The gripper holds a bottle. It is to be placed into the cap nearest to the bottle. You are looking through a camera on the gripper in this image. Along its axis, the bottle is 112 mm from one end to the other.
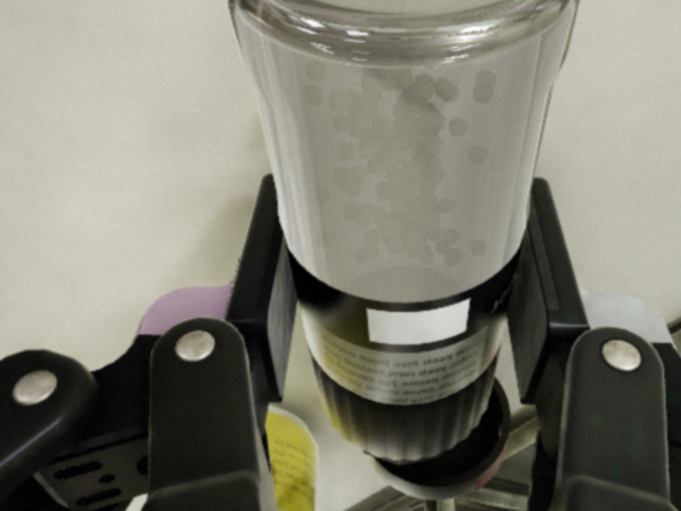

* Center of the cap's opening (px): [434, 411]
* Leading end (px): [404, 399]
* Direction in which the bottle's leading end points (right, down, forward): [0.01, 0.64, 0.77]
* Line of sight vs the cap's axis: 27°
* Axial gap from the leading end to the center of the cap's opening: 8 mm

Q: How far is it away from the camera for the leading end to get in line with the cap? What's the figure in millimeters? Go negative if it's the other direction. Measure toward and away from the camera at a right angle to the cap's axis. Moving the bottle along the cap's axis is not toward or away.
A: 0

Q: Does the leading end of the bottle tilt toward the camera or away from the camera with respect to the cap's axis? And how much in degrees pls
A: Toward, 1°

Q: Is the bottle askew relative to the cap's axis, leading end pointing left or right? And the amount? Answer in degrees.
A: Left, 1°

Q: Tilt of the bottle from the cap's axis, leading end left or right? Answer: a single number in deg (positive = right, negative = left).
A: -1

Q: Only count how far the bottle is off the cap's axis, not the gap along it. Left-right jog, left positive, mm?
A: -8 mm
